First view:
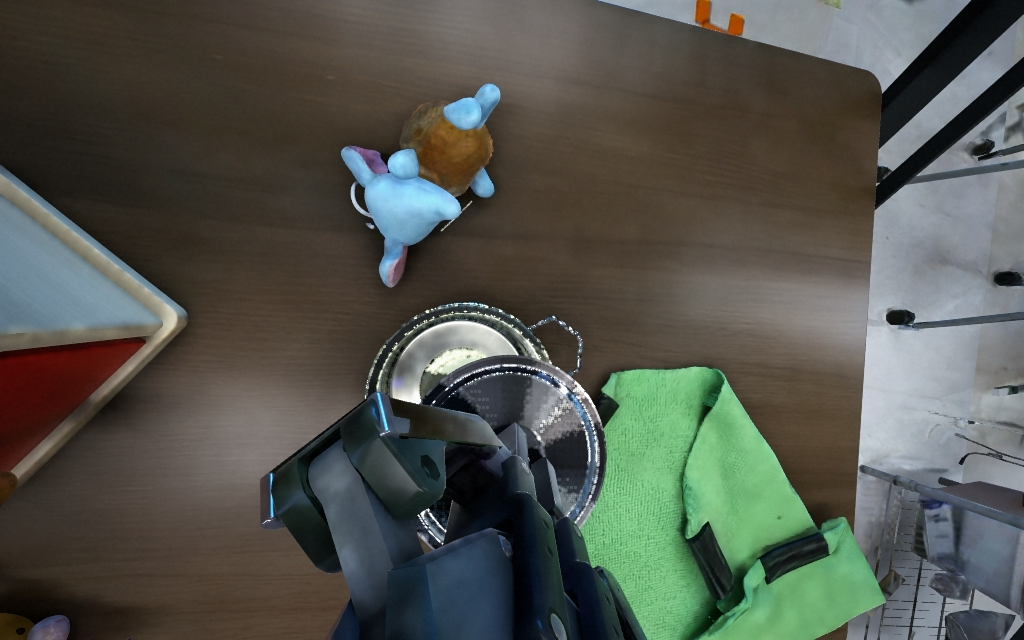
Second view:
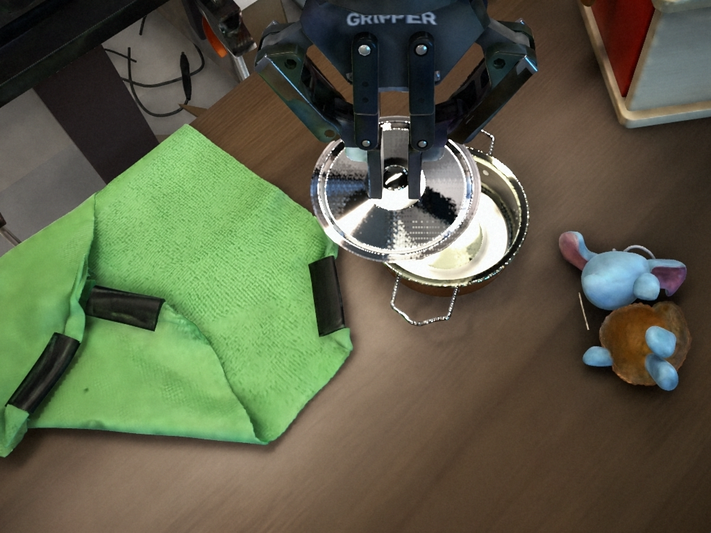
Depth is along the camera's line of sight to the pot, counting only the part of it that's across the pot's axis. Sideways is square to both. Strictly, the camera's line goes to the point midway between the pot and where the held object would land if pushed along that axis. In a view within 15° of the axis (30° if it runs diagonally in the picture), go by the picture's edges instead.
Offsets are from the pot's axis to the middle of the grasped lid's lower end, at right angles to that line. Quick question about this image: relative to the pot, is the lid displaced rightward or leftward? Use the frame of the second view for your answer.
It's displaced leftward.
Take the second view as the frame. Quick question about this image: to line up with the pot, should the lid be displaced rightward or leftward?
It should be displaced rightward.
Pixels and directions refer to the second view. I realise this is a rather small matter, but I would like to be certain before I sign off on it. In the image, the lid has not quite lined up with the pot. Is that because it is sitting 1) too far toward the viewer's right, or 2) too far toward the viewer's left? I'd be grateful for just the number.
2
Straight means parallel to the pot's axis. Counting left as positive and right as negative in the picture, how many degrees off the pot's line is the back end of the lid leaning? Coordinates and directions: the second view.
-2°
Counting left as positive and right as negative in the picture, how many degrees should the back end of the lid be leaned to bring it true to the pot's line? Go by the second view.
2°
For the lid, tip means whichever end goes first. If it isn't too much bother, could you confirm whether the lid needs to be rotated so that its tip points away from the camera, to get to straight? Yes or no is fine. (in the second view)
No
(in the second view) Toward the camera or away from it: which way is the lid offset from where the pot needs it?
Away
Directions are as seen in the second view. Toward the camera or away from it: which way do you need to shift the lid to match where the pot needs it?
Toward
